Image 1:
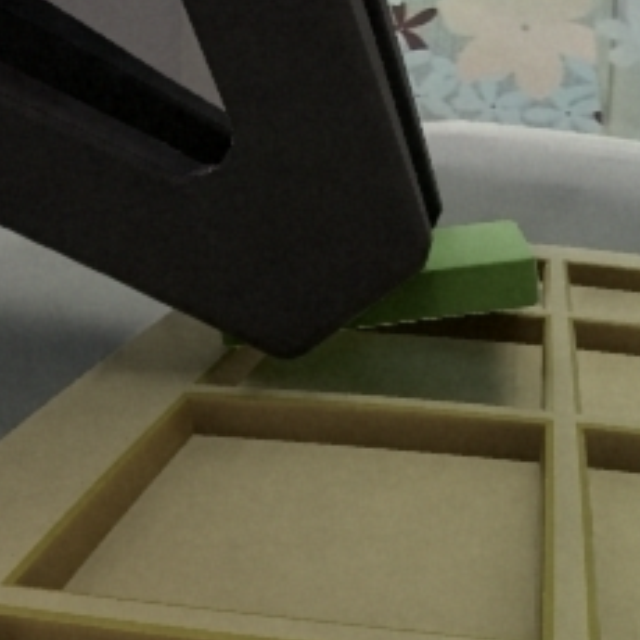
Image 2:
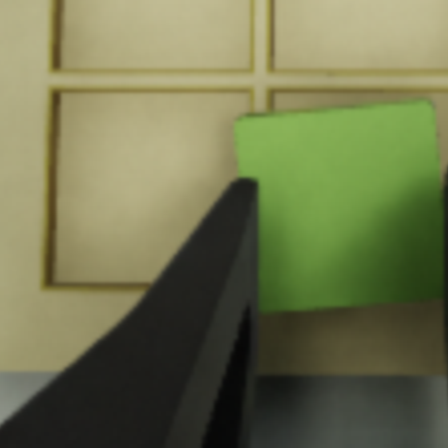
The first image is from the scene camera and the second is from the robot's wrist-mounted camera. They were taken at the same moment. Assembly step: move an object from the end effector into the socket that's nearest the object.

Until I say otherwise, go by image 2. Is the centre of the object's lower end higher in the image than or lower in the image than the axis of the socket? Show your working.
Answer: Leading end at (344, 201), socket at (369, 189)
Gap along the axis ≈ 3.3 mm
Pushed straight in, it lands at (345, 199)
Its miss has a component of 9.8 px toward the bottom of the picture
Scale that way ≈ 7.7 px/mm
Offset = 9.8 / 7.7 = 1.3 mm
Answer: Lower
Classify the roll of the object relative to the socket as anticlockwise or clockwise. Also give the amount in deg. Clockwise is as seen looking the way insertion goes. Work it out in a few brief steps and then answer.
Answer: Across its leading end, its midline runs from (248, 209) to (442, 192)
Matched to the socket, that would run from (247, 200) to (442, 201)
So it's rolled about 5° anticlockwise
Answer: Anticlockwise, 5 deg
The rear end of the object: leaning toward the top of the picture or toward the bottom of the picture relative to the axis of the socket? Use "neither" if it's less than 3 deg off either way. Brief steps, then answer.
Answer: Leading end at (344, 201)
10 mm back along its center line: (338, 223)
If it were straight, that would be at (341, 207)
The difference has a component of 15.7 px toward the bottom of the picture
At about 8.66 px/mm, that's 15.7 / 8.66 = 1.8 mm
Its rear end leans asin(1.8 / 10) = 10° that way, so its leading end points toward the top of the picture
Answer: Down
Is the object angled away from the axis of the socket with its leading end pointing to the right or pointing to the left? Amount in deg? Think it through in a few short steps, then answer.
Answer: Leading end at (344, 201)
10 mm back along its center line: (338, 223)
If it were straight, that would be at (341, 207)
The difference has a component of 2.4 px to the left
At about 8.54 px/mm, that's 2.4 / 8.54 = 0.3 mm
Its rear end leans asin(0.3 / 10) = 2° that way, so its leading end points to the right
Answer: Right, 2 deg
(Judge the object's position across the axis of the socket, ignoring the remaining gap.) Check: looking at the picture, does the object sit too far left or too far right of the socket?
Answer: Too far left
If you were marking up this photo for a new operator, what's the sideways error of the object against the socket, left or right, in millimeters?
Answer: Left, 3.2 mm
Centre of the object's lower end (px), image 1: (388, 295)
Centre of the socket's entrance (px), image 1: (396, 341)
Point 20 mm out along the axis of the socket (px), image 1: (404, 110)
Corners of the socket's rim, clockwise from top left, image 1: (201, 382), (289, 297), (546, 315), (545, 408)
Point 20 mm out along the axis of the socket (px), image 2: (367, 201)
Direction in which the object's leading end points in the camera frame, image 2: [0.05, -0.09, 0.99]
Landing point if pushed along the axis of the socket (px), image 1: (387, 331)
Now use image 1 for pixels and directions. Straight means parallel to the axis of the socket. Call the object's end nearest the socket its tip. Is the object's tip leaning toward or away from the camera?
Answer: It's leaning toward the camera.
